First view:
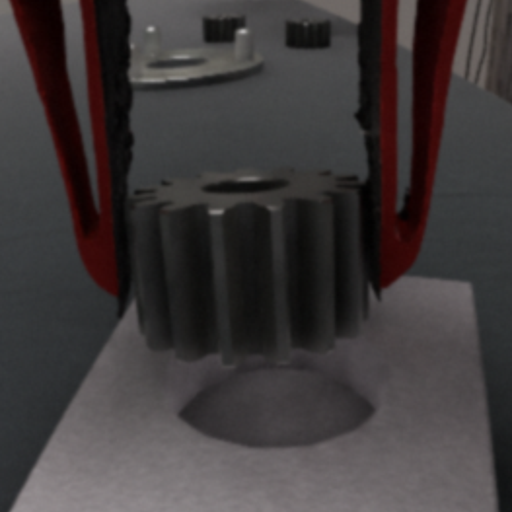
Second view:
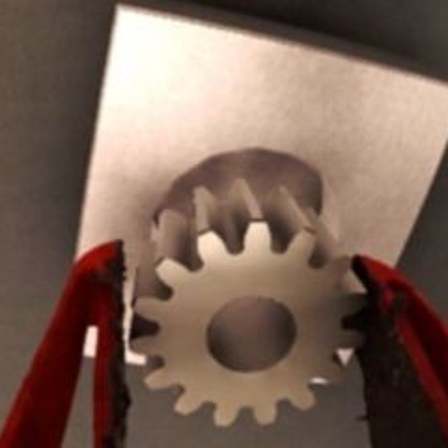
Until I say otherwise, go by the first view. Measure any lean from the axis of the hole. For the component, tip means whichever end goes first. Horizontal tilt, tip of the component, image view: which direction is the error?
Right
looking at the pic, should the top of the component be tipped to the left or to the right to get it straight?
right
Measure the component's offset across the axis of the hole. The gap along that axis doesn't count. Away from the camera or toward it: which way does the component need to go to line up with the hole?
away
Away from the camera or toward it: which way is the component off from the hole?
toward
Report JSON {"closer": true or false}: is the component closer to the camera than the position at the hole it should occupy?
{"closer": true}
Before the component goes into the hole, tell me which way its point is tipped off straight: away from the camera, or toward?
Toward
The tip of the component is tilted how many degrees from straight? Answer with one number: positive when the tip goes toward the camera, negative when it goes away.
+10.9°
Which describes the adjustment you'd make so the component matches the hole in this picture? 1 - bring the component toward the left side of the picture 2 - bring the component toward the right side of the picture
2
